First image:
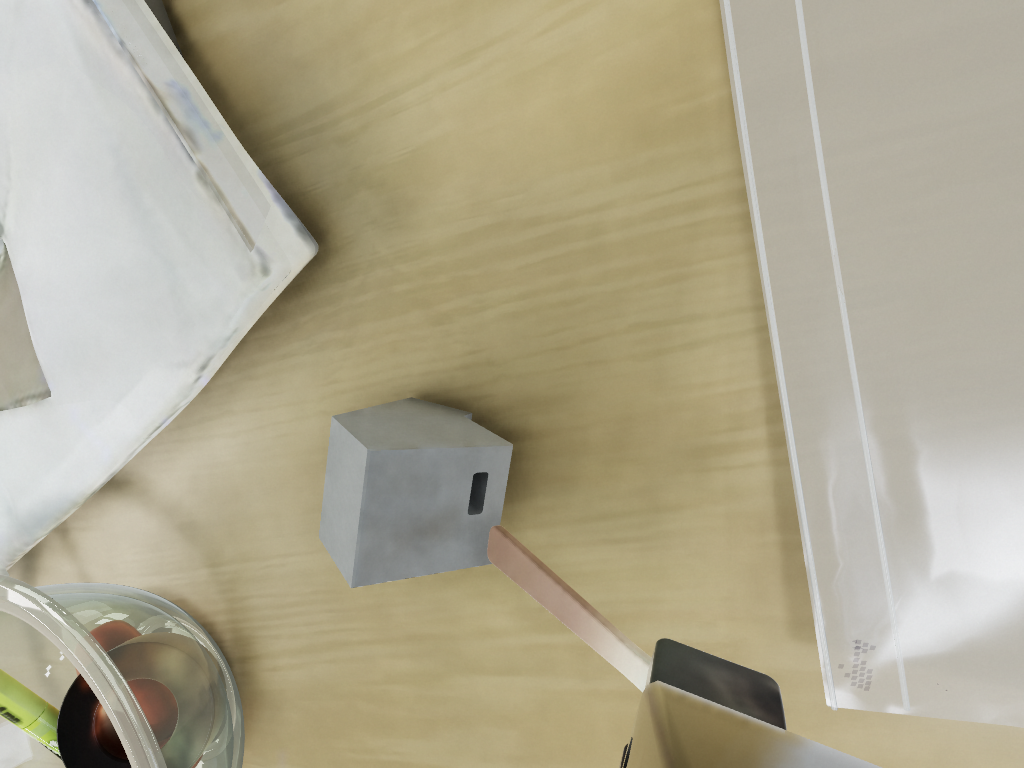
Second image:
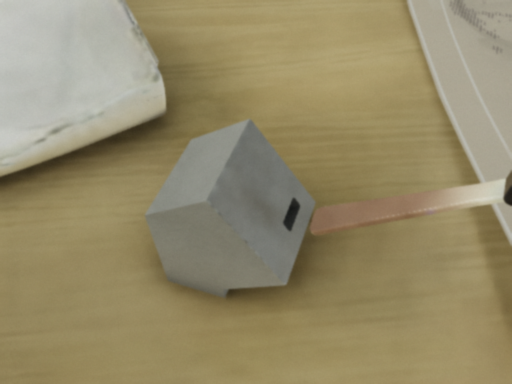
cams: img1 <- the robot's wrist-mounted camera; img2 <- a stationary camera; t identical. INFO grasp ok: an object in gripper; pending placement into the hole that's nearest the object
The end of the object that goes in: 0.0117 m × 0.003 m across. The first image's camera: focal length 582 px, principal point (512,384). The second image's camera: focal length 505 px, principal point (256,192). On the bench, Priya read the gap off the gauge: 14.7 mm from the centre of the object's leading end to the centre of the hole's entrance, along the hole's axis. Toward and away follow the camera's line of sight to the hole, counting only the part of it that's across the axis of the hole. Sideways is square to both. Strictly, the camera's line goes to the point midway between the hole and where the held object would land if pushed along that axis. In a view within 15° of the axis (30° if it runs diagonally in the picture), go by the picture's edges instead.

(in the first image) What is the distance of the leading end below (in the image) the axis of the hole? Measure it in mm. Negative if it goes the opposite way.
+8

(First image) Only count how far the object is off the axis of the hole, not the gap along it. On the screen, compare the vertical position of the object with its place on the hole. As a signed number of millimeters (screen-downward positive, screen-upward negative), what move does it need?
-8 mm

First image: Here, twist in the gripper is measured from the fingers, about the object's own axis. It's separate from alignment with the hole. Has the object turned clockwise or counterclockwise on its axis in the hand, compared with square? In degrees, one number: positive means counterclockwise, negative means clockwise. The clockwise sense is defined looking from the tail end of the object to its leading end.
+1.2

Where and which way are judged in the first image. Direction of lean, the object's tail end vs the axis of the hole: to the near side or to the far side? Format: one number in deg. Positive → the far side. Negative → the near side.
-0.3

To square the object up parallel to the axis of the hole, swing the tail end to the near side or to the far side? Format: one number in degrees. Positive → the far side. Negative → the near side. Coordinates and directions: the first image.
+0.3

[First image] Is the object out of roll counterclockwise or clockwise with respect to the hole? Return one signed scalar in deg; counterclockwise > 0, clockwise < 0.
+2.3
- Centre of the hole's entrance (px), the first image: (478,493)
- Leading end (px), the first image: (491,539)
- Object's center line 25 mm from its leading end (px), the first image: (540,581)
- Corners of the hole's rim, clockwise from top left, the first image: (473,472), (488,471), (482,513), (467,515)
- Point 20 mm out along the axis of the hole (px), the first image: (512,519)
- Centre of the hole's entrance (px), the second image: (291,214)
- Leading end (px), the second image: (313,222)
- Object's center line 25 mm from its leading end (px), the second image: (373,211)
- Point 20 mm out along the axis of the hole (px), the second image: (334,206)
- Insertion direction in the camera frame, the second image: [-0.75, 0.17, 0.64]
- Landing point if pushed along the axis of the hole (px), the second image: (282,227)
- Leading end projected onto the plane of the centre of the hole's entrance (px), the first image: (467,519)
